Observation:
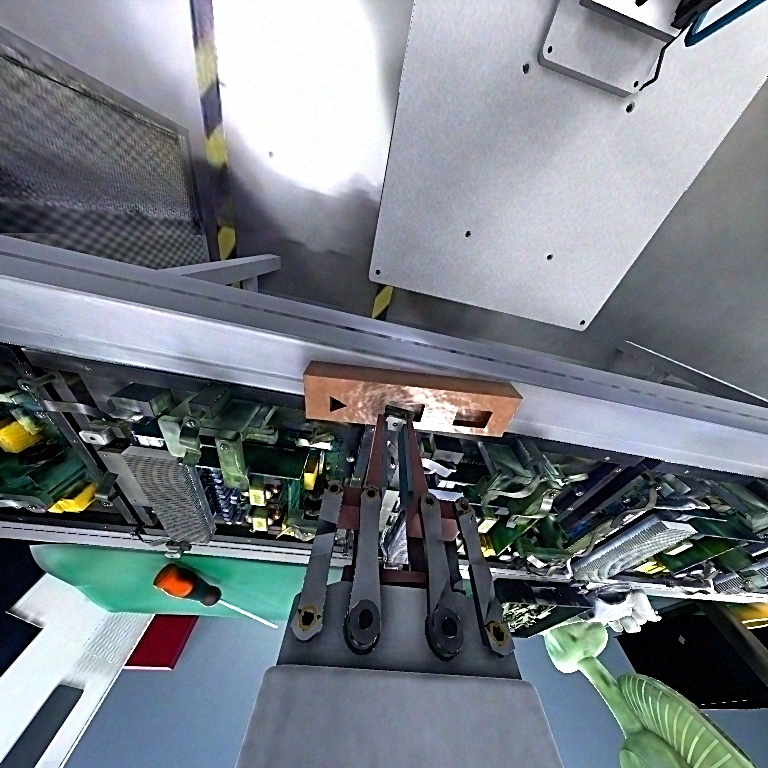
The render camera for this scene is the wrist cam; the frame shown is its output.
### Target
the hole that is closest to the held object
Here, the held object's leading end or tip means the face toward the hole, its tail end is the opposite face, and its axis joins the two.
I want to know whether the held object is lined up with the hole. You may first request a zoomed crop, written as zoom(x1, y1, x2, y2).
zoom(350, 370, 450, 470)
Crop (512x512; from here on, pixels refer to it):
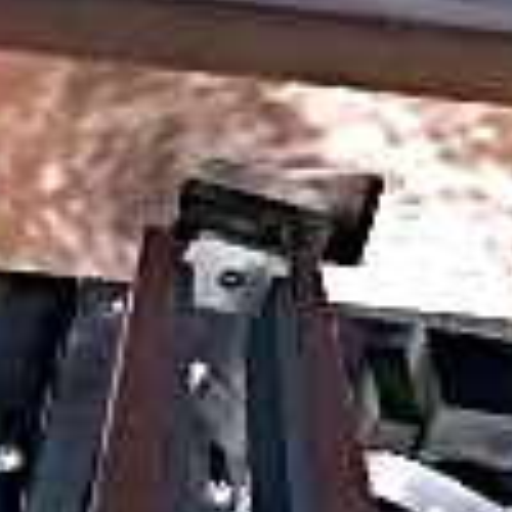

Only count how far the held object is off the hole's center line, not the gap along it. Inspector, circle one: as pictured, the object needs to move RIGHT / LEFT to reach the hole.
Right

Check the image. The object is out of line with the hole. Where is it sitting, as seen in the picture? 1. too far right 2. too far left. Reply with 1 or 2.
2

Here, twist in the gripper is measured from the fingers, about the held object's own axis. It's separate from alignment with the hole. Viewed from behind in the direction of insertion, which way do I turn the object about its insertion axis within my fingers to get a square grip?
Anticlockwise

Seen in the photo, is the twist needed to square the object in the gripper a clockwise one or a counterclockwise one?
It's a counterclockwise twist.

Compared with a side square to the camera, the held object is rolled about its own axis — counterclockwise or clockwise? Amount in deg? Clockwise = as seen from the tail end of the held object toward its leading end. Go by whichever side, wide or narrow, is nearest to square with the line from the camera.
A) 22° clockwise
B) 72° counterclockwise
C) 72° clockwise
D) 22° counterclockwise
A

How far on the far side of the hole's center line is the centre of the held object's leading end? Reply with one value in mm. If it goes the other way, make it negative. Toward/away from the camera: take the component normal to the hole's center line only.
-1.0

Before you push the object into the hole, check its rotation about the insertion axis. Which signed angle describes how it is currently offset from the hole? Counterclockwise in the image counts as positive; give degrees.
-9°

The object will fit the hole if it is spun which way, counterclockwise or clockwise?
counterclockwise

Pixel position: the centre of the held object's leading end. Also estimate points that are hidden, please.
[245, 227]

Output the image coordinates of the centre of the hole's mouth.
[283, 214]

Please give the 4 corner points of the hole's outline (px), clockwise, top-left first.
[201, 158], [386, 177], [360, 267], [184, 250]

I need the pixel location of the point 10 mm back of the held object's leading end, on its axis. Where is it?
[247, 267]

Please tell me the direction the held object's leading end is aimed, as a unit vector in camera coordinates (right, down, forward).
[0.01, -0.49, 0.87]

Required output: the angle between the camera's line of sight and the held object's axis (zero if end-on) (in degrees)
37°

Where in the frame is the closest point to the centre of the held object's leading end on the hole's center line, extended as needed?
[285, 228]
